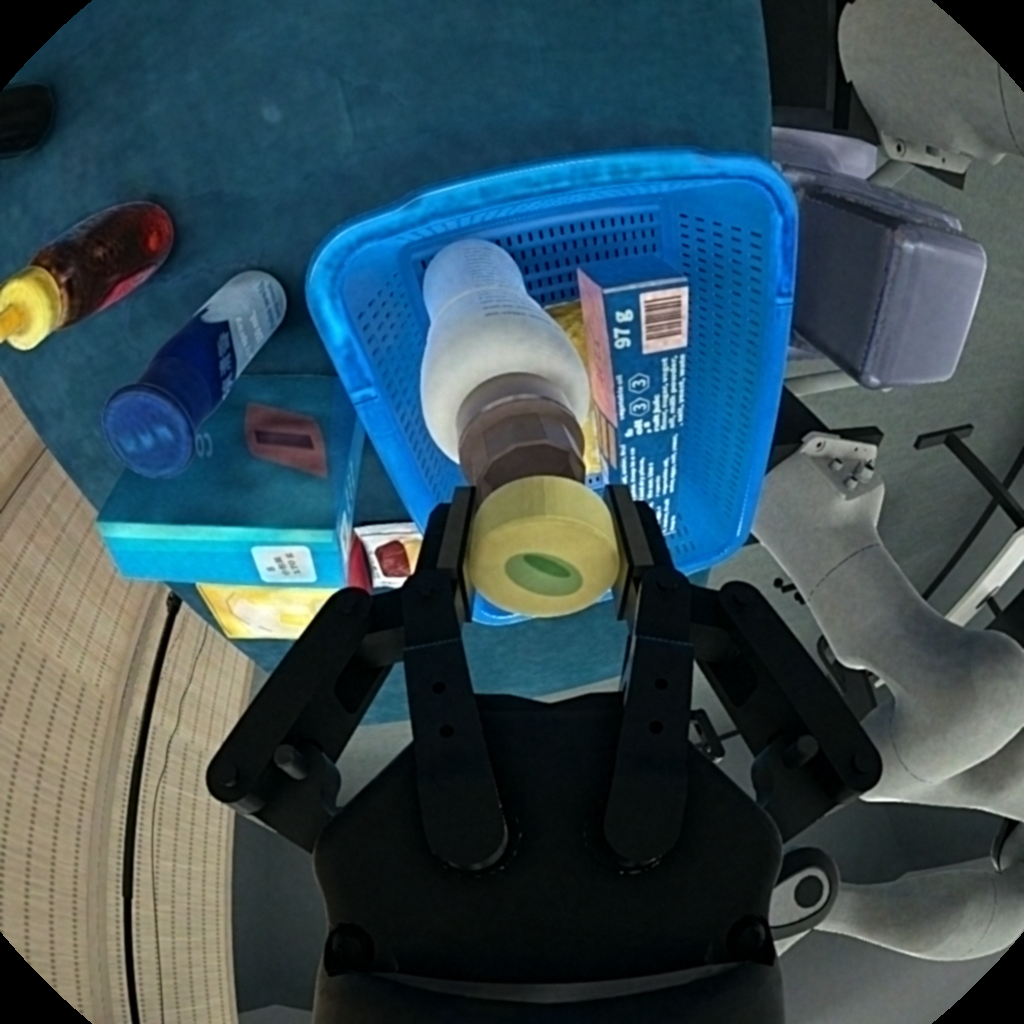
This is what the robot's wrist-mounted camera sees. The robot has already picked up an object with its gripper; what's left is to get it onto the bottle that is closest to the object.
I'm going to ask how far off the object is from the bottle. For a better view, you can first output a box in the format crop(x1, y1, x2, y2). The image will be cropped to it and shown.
crop(400, 350, 650, 600)
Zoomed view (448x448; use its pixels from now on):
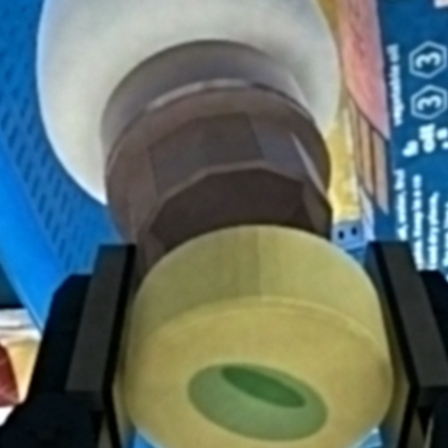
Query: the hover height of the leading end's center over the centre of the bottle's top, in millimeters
12.6
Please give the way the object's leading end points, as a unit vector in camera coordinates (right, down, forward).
[0.02, -0.67, 0.75]
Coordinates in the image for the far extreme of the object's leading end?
[276, 398]
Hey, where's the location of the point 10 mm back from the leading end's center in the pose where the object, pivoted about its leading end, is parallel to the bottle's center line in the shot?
[268, 366]
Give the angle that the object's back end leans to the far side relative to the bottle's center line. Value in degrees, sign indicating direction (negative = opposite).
-5
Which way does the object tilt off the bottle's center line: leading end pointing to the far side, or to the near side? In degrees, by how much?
5° to the far side
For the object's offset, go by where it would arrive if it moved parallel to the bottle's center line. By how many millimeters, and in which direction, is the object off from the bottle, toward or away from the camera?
5.7 mm away from the camera
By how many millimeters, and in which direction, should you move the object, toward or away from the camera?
5.7 mm toward the camera
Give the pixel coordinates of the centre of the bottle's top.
[236, 243]
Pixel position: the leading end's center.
[255, 320]
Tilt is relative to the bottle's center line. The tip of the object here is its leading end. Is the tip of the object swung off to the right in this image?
Yes.
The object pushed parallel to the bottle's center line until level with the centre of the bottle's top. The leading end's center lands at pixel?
[241, 267]
